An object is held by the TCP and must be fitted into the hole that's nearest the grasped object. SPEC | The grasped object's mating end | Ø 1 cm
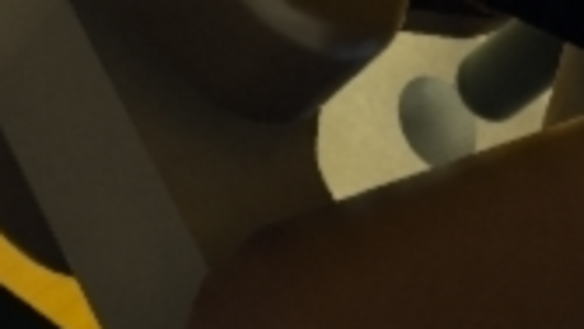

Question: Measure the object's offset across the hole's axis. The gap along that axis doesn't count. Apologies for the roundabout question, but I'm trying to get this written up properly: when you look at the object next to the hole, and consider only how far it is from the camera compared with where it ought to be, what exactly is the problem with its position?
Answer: It's too far from the camera
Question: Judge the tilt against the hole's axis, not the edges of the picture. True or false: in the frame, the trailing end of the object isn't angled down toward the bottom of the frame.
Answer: True
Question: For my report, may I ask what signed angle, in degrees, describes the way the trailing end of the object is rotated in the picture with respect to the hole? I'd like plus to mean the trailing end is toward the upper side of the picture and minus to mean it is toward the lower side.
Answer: +7°
